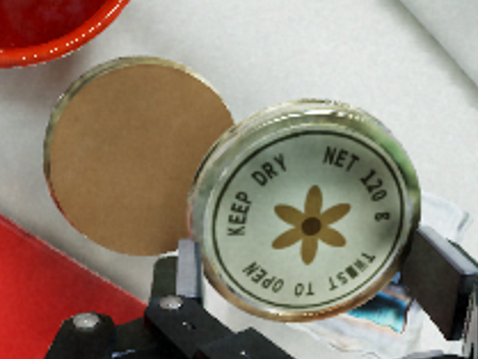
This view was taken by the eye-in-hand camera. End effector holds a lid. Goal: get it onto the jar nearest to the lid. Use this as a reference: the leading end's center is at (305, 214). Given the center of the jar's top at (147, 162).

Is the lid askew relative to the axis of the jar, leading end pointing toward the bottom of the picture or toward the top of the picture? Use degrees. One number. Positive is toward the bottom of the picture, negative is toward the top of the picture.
-11
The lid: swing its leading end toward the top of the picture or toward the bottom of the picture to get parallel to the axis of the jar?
Down
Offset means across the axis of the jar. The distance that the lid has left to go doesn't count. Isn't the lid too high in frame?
No
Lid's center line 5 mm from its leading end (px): (309, 221)
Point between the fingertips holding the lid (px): (301, 253)
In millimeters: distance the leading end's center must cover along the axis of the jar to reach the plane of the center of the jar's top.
Can't tell exactly from nearly end-on: probably 28 to 47 mm. A side view would help.
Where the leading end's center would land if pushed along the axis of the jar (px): (271, 194)
